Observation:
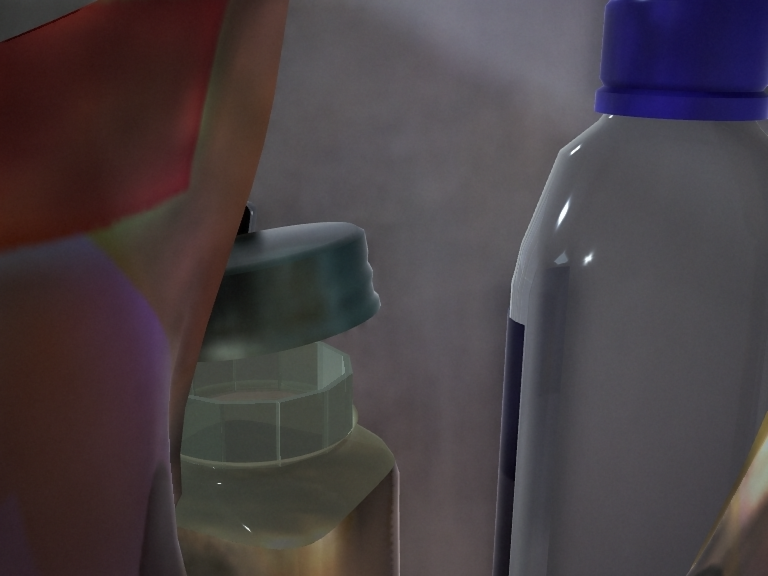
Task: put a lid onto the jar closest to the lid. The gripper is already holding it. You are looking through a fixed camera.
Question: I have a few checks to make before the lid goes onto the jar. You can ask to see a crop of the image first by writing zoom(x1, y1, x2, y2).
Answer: zoom(0, 180, 390, 570)
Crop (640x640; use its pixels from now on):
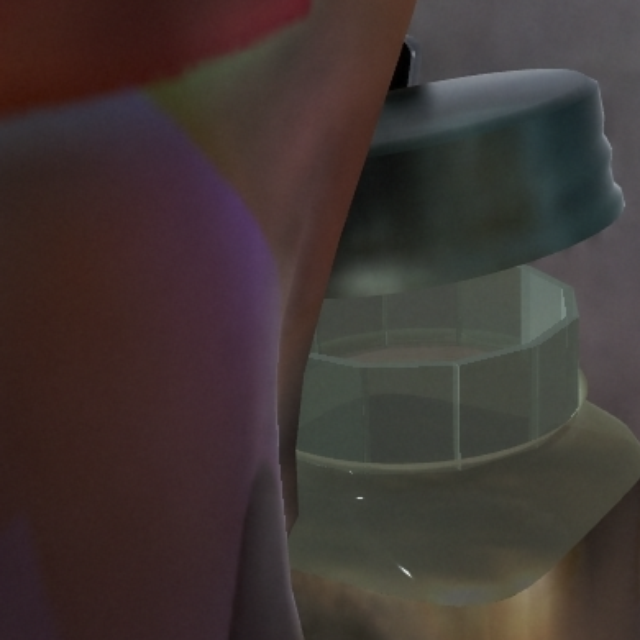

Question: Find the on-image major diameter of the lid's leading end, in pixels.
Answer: 372

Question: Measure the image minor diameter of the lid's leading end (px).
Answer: 87

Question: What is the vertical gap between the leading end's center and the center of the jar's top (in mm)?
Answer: 6.4

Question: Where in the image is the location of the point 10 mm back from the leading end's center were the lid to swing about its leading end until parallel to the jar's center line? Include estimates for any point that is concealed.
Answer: [441, 157]

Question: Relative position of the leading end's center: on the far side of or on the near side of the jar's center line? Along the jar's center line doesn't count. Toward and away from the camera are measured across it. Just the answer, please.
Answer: Far side

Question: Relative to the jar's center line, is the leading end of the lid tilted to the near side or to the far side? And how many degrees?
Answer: 4 degrees to the near side

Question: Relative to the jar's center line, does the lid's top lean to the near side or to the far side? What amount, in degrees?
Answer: 4 degrees to the far side

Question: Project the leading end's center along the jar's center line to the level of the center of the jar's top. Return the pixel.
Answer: [444, 287]

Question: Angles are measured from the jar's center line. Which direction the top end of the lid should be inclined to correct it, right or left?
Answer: It should be inclined to the right.

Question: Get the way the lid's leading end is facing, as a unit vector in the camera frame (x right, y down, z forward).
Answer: [0.17, 0.96, 0.22]

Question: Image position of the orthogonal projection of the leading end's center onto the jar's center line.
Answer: [414, 253]

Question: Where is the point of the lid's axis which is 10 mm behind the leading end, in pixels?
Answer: [426, 158]

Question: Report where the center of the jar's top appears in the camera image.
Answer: [416, 304]

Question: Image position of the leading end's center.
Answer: [443, 237]

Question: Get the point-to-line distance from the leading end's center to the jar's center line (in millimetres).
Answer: 6.7
